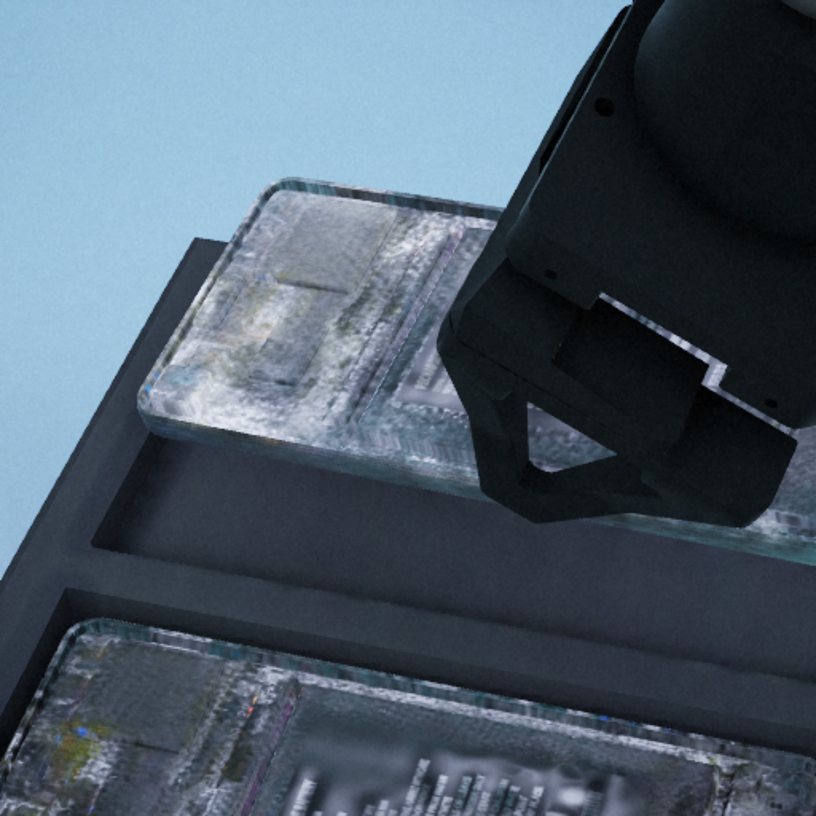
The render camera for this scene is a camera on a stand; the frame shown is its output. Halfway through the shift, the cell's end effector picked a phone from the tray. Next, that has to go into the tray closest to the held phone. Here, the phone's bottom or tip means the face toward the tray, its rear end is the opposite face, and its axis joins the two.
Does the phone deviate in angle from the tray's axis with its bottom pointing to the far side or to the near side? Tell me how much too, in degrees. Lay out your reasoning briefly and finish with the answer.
Bottom at (539, 367)
10 mm back along its center line: (529, 336)
If it were straight, that would be at (539, 333)
The difference has a component of 2.1 px to the near side
At about 3.24 px/mm, that's 2.1 / 3.24 = 0.6 mm
Its rear end leans asin(0.6 / 10) = 3° that way, so its bottom points to the far side
Answer: 3 deg to the far side
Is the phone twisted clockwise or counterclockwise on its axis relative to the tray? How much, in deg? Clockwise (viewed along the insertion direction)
9 deg clockwise
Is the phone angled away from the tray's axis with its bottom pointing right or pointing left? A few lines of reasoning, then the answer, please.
Bottom at (539, 367)
10 mm back along its center line: (529, 336)
If it were straight, that would be at (539, 333)
The difference has a component of 9.5 px left
At about 4.75 px/mm, that's 9.5 / 4.75 = 2.0 mm
Its rear end leans asin(2.0 / 10) = 12° that way, so its bottom points right
Answer: Right
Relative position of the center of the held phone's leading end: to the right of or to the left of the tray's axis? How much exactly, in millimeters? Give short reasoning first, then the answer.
Bottom at (539, 367), tray at (539, 485)
Gap along the axis ≈ 36.2 mm
Pushed straight in, it lands at (540, 485)
Its miss has a component of 1.8 px right
Scale that way ≈ 4.52 px/mm
Offset = 1.8 / 4.52 = 0.4 mm
Answer: 0.4 mm right
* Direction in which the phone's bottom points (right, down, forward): [0.24, 0.65, 0.72]
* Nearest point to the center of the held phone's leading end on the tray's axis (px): (537, 367)
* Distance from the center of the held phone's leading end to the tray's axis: 0.4 mm
